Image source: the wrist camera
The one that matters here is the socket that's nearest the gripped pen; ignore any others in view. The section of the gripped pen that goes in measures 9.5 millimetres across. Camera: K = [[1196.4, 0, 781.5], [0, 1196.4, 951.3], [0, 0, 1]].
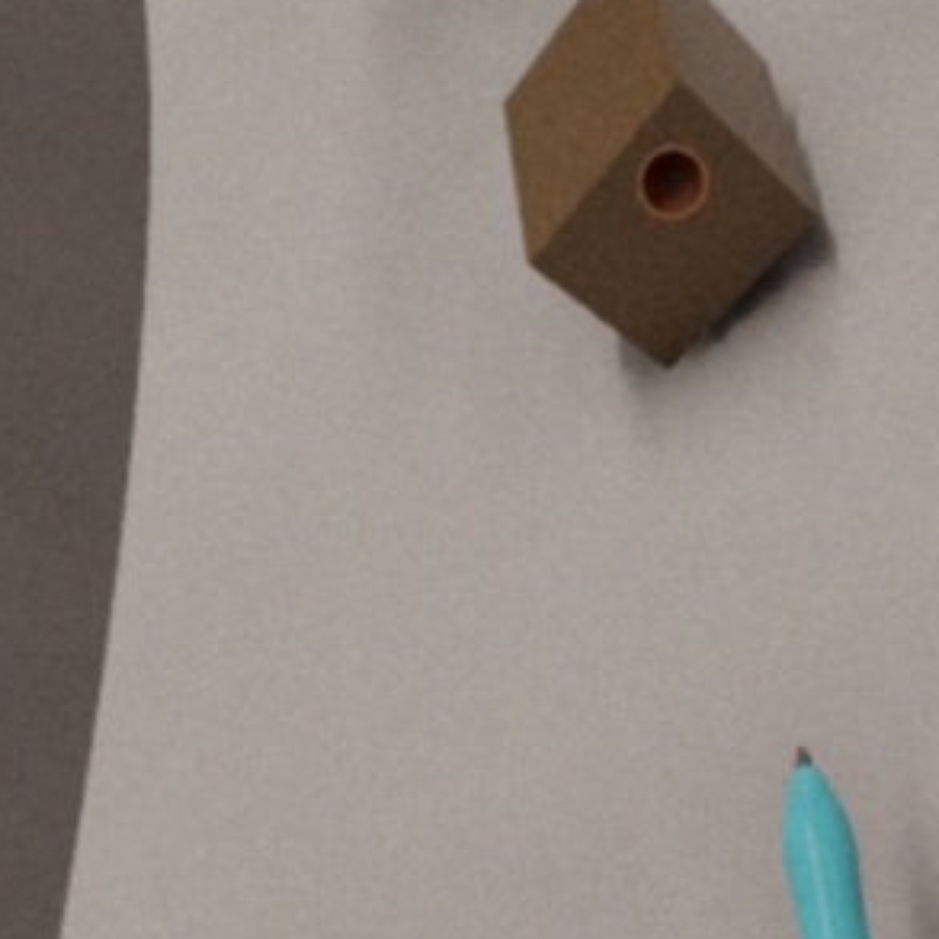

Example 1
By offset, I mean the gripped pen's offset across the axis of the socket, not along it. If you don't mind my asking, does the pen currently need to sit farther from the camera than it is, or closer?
farther
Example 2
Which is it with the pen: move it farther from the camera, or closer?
Move it farther from the camera, 9.1 mm.
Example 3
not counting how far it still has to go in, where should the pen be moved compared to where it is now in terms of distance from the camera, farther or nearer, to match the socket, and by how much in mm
farther, 9.1 mm
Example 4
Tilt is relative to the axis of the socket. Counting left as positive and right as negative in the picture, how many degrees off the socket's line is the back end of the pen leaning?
3°
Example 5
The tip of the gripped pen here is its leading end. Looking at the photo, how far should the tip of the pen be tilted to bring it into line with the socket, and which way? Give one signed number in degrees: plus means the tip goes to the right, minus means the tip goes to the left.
-3°
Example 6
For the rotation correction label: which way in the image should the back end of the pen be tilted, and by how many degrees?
Right, 3°
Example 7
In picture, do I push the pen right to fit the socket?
Yes
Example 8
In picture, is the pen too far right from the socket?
No
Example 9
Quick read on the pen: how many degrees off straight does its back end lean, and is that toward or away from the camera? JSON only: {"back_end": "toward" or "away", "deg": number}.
{"back_end": "toward", "deg": 4}
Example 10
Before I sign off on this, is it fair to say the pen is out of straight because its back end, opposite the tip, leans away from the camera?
No
